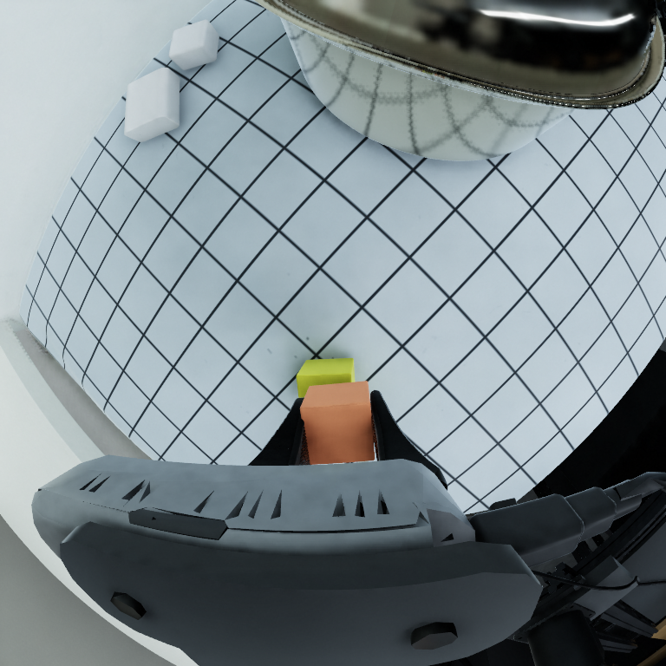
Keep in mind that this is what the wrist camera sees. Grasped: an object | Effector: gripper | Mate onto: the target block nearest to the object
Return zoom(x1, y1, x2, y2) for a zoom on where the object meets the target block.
zoom(270, 320, 420, 470)
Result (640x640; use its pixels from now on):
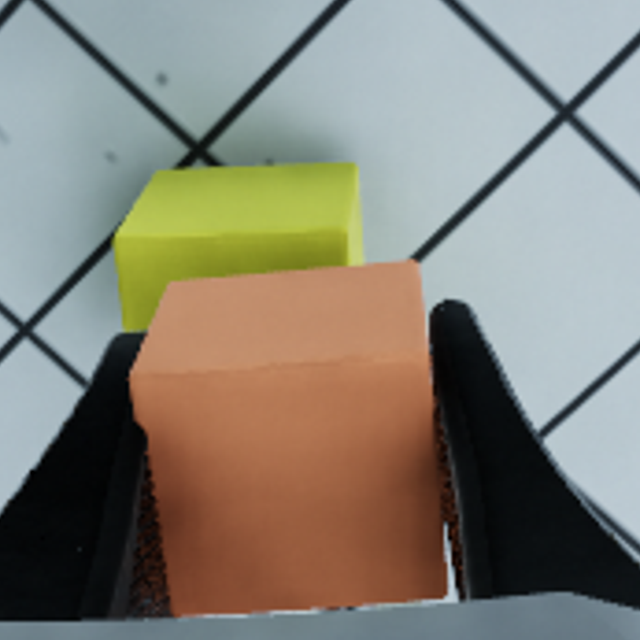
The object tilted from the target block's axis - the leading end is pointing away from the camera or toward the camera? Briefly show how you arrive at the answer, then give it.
If it were straight, the object would be seen about 26° from end-on
It's seen about 24° from end-on
Its back end leans 26 - 24 = 2° toward the camera, so its leading end points away from the camera
=> Away
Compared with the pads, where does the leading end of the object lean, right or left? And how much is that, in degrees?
0°
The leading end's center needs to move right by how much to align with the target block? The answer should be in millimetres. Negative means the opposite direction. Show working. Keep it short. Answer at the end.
Leading end at [305, 382], target block at [237, 344]
Gap along the axis ≈ 8.7 mm
Pushed straight on, it lands at [310, 356]
Its miss has a component of 73.3 px right
Scale that way ≈ 6.93 px/mm
Offset = 73.3 / 6.93 = 10.6 mm
=> -10.6
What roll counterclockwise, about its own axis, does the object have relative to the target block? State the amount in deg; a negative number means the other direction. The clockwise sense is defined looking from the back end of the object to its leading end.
3
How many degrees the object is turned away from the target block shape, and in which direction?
3° counterclockwise
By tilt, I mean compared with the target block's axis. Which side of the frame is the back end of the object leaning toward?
Right
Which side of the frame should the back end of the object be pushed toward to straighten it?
Left
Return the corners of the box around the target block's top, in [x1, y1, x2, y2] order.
[109, 227, 361, 449]
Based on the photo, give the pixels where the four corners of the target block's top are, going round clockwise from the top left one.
[109, 235], [348, 227], [361, 446], [135, 449]
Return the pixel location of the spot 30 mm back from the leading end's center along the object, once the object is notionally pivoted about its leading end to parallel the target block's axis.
[284, 488]
